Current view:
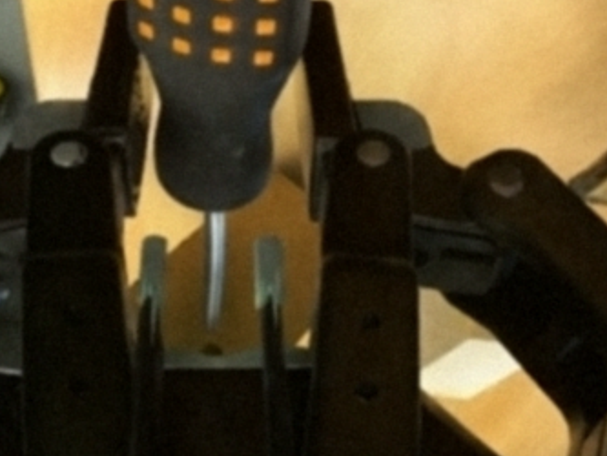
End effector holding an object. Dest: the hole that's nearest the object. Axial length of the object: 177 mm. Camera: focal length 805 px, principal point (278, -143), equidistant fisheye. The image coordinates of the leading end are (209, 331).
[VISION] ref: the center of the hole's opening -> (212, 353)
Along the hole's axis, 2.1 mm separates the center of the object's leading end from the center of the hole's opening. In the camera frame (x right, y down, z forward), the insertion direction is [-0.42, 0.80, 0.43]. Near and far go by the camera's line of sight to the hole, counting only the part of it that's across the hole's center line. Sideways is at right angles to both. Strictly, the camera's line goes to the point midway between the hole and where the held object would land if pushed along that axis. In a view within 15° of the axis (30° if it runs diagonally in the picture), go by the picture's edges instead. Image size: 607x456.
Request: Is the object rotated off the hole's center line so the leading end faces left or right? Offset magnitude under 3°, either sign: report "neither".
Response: right
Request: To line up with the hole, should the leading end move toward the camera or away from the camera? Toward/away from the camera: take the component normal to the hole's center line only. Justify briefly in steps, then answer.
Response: Leading end at (209, 331), hole at (212, 353)
Gap along the axis ≈ 2.1 mm
Pushed straight in, it lands at (206, 334)
Its miss has a component of 10.8 px away from the camera
Scale that way ≈ 2.98 px/mm
Offset = 10.8 / 2.98 = 3.6 mm
Answer: toward
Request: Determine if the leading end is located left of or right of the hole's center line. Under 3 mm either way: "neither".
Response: left
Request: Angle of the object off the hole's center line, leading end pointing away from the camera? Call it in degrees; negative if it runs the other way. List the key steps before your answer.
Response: Leading end at (209, 331)
50 mm back along its center line: (213, 232)
If it were straight, that would be at (289, 242)
The difference has a component of 33.7 px toward the camera
At about 3.29 px/mm, that's 33.7 / 3.29 = 10.2 mm
Its back end leans asin(10.2 / 50) = 12° that way, so its leading end points away from the camera
Answer: 12
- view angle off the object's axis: 27°
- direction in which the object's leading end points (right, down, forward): [-0.08, 0.87, 0.48]
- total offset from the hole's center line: 5.9 mm
